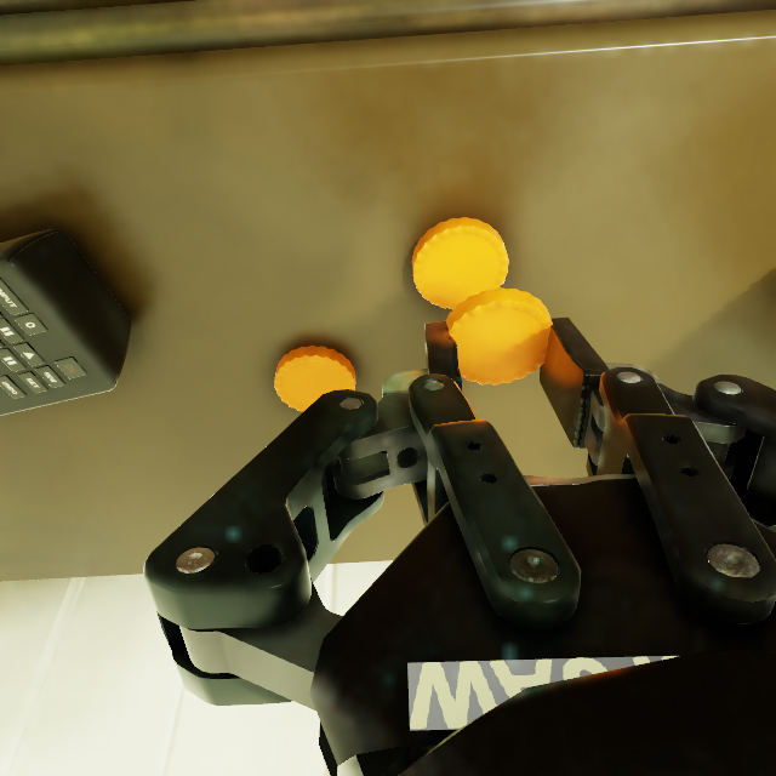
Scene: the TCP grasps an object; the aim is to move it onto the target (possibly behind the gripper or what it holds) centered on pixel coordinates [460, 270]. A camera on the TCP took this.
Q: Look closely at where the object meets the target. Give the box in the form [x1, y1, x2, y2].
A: [380, 130, 650, 400]
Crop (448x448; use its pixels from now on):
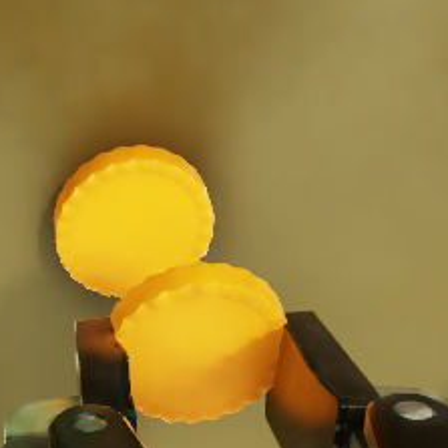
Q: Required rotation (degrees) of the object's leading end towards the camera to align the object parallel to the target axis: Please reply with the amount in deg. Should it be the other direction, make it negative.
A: -1.4
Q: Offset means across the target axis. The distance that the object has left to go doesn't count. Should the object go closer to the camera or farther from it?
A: Closer
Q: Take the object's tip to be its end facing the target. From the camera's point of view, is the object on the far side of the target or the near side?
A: The far side
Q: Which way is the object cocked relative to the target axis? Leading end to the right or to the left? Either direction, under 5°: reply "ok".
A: ok
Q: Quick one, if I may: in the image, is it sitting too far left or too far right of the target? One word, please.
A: right
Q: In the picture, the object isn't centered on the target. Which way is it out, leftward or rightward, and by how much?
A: Rightward, 6.0 mm
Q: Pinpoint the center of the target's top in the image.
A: (134, 233)
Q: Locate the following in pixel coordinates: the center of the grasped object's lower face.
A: (192, 334)
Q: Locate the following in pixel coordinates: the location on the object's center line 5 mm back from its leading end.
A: (196, 352)
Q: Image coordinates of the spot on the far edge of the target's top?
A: (150, 296)
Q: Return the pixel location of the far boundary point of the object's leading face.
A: (206, 396)
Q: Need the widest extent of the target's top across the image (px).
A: 161
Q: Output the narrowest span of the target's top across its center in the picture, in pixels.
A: 134
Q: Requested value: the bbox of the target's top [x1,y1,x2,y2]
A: [57, 161, 214, 298]
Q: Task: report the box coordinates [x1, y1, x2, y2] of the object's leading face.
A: [103, 260, 283, 399]
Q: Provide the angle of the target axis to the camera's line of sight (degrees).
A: 33.0
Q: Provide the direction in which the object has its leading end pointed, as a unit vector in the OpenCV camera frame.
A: [0.00, -0.71, 0.70]
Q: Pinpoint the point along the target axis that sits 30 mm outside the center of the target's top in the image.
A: (154, 324)
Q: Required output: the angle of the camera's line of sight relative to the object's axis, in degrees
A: 41.0
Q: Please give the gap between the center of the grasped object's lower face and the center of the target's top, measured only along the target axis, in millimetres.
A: 31.1
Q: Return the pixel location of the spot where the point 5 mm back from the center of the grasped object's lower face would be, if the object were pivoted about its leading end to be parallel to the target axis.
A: (197, 352)
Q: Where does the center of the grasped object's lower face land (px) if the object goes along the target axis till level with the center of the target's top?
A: (167, 240)
